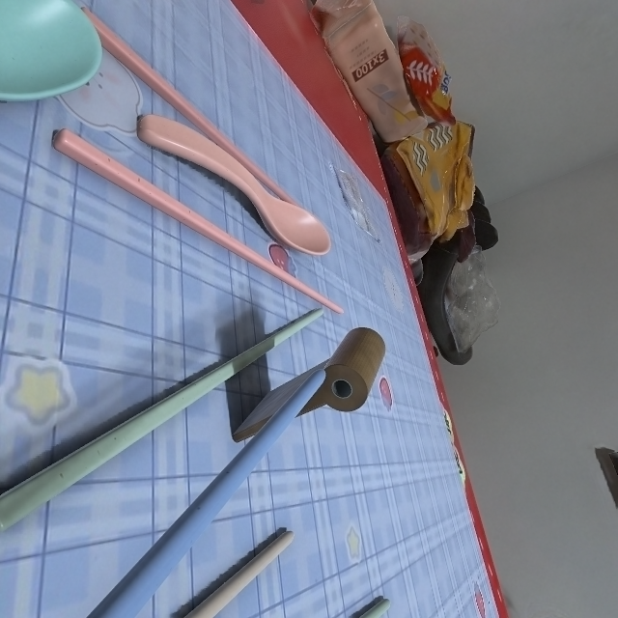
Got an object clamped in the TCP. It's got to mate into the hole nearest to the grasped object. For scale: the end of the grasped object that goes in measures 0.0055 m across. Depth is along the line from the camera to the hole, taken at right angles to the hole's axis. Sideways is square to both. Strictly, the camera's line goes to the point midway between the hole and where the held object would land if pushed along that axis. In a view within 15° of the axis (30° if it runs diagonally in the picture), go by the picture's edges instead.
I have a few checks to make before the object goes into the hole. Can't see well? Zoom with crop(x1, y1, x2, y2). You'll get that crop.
crop(280, 300, 380, 400)
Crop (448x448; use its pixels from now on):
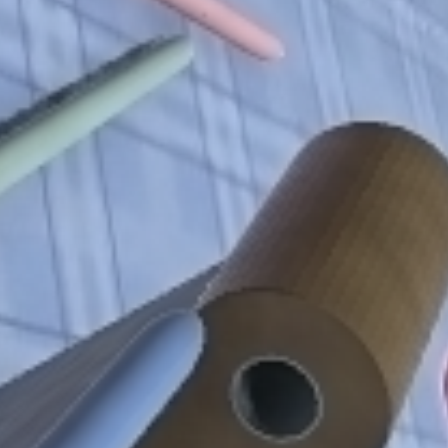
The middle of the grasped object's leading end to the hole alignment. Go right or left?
right
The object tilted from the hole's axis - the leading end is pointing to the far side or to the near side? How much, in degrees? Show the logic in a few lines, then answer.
If it were straight, the object would be seen about 32° from end-on
It's seen about 36° from end-on
Its rear end leans 36 - 32 = 4° to the far side, so its leading end points to the near side
Answer: near side, 4 degrees
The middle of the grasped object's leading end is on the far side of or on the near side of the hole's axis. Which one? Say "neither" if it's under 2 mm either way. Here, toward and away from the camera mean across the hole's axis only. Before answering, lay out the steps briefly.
Leading end at (192, 318), hole at (275, 399)
Gap along the axis ≈ 0.9 mm
Pushed straight in, it lands at (195, 314)
Its miss has a component of 29.8 px to the near side
Scale that way ≈ 10.2 px/mm
Offset = 29.8 / 10.2 = 2.9 mm
Answer: near side
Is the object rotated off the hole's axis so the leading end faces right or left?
right
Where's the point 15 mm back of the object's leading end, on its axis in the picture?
(118, 406)
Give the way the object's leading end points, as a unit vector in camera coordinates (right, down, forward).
[0.41, -0.32, 0.85]
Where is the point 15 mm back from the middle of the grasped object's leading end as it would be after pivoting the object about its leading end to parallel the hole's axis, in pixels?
(135, 405)
